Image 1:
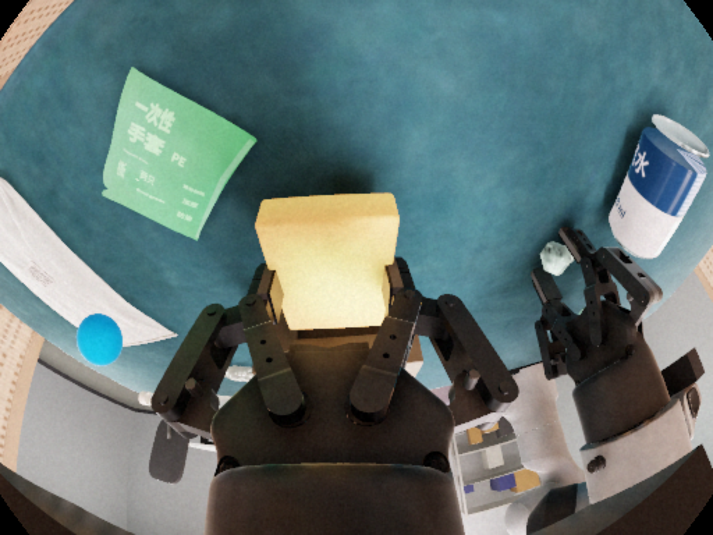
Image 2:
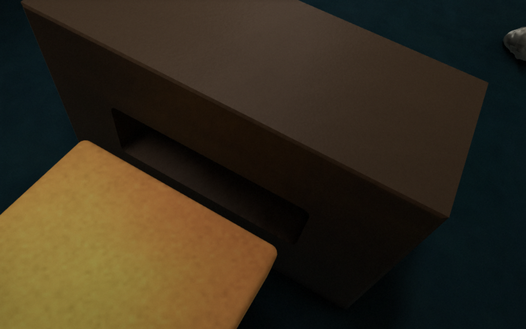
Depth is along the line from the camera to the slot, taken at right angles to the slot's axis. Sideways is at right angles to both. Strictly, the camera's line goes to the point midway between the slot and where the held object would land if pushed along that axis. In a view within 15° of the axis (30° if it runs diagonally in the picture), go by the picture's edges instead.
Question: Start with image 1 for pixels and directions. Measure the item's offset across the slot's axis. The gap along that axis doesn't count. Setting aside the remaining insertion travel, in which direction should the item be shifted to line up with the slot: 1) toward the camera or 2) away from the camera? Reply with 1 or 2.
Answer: 2
